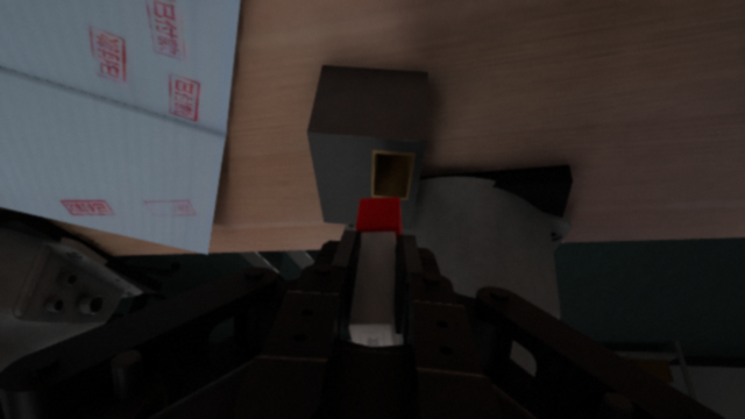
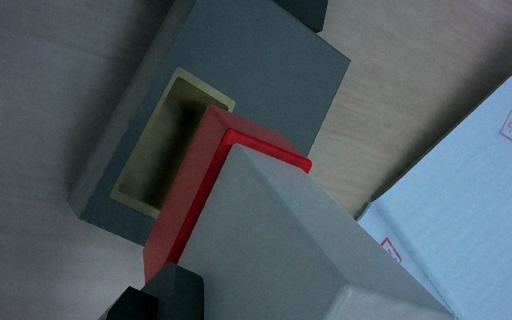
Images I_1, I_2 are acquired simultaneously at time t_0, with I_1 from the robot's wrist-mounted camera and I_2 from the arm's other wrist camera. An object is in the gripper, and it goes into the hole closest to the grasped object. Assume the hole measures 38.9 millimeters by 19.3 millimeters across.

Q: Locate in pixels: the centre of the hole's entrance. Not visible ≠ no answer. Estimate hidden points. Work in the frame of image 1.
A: (391, 177)

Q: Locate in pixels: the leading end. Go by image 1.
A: (383, 228)

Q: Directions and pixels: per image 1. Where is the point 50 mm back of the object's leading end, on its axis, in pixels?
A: (377, 315)

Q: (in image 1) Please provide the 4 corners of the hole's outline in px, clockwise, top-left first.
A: (374, 153), (412, 156), (406, 197), (373, 195)

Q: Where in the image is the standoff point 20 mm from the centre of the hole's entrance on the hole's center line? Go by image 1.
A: (389, 207)

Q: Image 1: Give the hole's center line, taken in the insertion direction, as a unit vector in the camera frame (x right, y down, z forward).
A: [0.08, -0.85, 0.52]

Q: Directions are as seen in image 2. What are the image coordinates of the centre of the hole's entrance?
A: (176, 146)

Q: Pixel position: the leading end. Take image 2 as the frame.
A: (210, 192)

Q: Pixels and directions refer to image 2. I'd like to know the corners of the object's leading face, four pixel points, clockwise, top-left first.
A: (207, 102), (280, 132), (213, 271), (141, 252)

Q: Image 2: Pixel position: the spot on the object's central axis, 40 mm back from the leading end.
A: (256, 294)

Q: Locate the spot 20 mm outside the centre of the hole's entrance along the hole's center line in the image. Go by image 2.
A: (197, 147)

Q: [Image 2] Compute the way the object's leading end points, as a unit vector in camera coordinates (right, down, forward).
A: [-0.26, -0.32, 0.91]

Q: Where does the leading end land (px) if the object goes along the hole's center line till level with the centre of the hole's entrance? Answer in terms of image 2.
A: (166, 180)

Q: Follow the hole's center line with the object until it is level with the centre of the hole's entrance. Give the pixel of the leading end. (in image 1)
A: (388, 165)

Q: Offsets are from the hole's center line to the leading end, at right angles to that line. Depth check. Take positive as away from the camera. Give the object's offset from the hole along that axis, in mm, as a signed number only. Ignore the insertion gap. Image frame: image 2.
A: -1

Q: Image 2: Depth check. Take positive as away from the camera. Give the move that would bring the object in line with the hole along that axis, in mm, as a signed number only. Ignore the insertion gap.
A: +1

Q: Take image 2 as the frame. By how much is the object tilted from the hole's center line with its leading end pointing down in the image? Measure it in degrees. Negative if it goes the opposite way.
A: -18

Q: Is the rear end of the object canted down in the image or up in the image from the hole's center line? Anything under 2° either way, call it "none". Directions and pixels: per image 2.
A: Down

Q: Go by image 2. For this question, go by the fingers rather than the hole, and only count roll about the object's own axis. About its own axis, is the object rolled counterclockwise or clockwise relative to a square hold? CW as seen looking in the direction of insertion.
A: Counterclockwise

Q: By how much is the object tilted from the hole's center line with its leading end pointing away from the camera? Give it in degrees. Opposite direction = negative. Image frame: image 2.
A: 7

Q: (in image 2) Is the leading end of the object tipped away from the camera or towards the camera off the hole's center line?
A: Away

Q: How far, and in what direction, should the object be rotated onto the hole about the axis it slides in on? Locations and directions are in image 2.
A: 8 degrees clockwise

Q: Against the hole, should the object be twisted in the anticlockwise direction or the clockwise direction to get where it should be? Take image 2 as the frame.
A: clockwise
